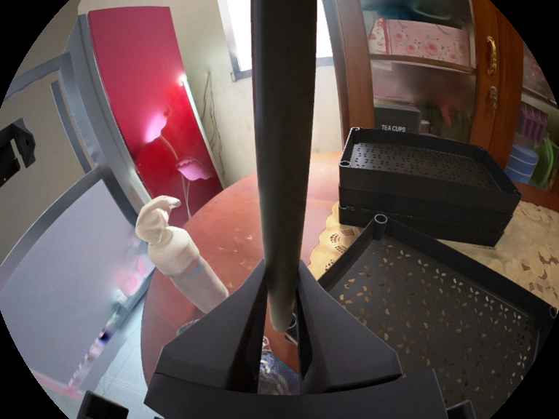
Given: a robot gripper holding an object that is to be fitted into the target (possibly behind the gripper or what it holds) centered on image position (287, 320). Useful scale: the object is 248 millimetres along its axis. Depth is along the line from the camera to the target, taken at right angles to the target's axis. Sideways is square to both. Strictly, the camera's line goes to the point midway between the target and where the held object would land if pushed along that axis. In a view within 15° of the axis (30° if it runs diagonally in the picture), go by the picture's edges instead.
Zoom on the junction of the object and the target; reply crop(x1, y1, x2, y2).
crop(240, 290, 340, 390)
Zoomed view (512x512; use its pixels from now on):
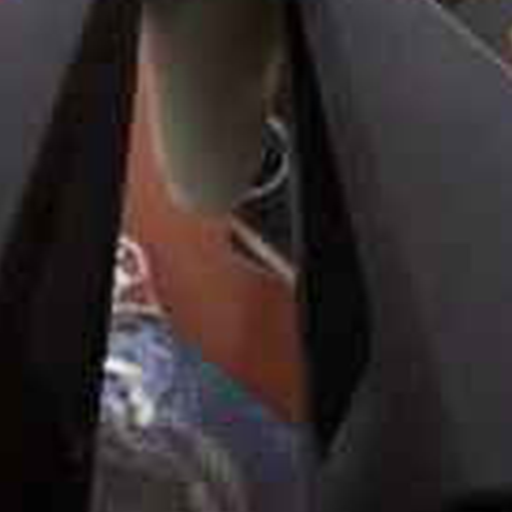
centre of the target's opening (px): x=243, y=154
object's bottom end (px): x=209, y=182
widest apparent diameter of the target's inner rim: 80 px
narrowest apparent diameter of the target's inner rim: 70 px
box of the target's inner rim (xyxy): [204, 118, 282, 189]
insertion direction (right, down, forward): [0.16, 0.77, 0.62]
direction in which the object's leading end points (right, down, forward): [0.00, 0.77, 0.63]
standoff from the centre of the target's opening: 0.7 cm
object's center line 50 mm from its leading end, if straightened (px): x=147, y=62
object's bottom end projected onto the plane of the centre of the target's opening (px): x=216, y=194
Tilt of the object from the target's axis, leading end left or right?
left
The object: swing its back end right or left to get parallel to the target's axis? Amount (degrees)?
left, 9°
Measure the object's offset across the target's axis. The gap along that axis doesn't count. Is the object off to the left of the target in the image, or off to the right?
It's off to the left.
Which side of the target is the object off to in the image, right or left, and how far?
Left, 7 mm
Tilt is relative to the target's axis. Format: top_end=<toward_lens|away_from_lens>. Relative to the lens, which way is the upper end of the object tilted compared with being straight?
top_end=toward_lens
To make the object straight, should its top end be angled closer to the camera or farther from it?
It should be angled farther from the camera.
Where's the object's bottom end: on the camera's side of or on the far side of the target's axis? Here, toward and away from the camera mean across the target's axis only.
camera's side
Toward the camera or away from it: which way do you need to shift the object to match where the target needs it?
Away
